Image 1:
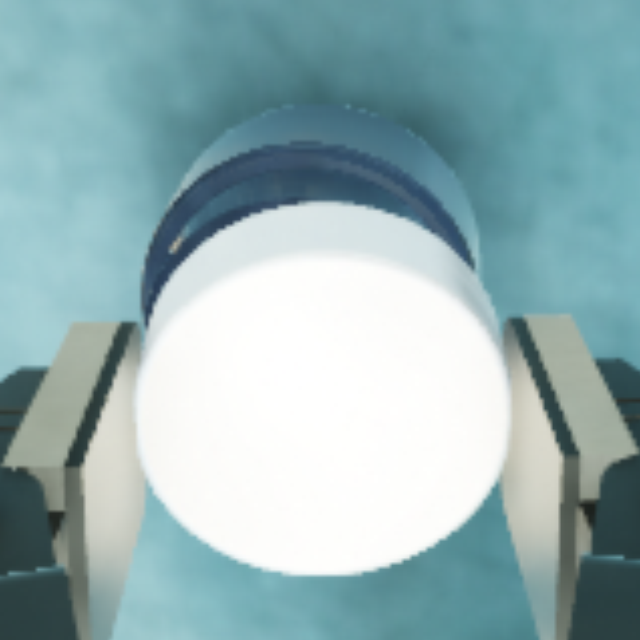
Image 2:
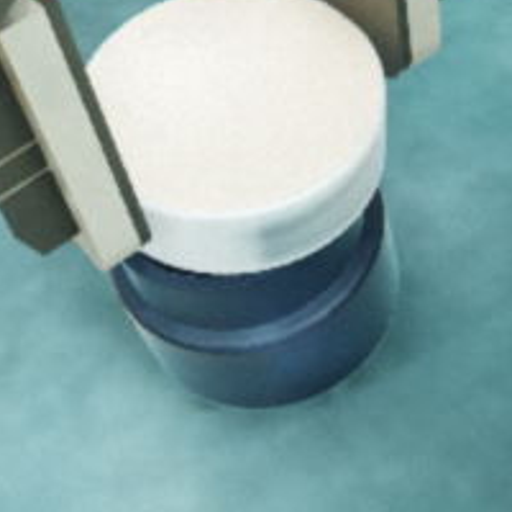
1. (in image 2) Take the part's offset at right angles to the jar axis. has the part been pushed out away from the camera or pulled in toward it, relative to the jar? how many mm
pushed out away from the camera, 0.8 mm

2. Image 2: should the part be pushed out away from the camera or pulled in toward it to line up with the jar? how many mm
pulled in toward the camera, 0.8 mm

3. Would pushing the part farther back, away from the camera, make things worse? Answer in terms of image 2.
Yes

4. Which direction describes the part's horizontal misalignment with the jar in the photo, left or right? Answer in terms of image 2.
Right

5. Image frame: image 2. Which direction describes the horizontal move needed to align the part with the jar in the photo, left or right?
Left

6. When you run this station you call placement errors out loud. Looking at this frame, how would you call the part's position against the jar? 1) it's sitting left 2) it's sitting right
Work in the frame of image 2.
2

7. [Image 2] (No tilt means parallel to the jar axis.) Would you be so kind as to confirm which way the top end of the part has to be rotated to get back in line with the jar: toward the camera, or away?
Away

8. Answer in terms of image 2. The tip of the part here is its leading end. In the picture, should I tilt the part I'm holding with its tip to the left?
No

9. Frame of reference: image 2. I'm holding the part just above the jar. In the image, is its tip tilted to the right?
No

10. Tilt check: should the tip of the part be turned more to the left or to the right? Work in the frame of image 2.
right
